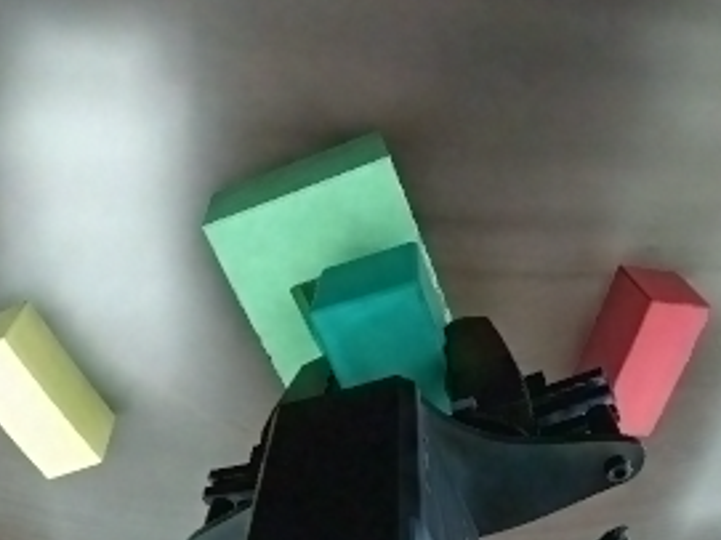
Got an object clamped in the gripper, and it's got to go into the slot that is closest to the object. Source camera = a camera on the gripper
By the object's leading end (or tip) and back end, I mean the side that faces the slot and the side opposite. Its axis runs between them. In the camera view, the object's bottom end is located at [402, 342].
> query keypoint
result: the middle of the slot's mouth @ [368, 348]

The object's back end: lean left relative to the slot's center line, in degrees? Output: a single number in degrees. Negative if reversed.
7

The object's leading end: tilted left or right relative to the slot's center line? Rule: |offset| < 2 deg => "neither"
right

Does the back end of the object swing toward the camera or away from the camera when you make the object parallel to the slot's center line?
away

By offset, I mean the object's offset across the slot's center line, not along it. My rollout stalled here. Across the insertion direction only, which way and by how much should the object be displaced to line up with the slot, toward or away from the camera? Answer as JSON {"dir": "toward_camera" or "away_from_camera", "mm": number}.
{"dir": "away_from_camera", "mm": 11}

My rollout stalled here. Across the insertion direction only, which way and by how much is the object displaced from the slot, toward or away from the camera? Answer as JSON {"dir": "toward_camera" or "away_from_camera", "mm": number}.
{"dir": "toward_camera", "mm": 11}

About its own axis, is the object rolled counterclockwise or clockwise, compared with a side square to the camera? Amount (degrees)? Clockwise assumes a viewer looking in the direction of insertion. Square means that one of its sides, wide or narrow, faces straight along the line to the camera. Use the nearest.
counterclockwise, 20 deg

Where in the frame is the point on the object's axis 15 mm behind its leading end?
[402, 368]

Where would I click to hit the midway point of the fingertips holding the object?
[402, 358]

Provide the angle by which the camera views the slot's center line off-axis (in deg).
34 deg

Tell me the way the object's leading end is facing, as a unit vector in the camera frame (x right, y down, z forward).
[0.06, -0.17, 0.98]

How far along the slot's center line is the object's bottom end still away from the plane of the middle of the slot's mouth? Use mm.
17 mm

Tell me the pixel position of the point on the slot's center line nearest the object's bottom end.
[373, 377]

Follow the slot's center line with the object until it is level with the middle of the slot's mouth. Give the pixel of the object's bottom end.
[395, 314]
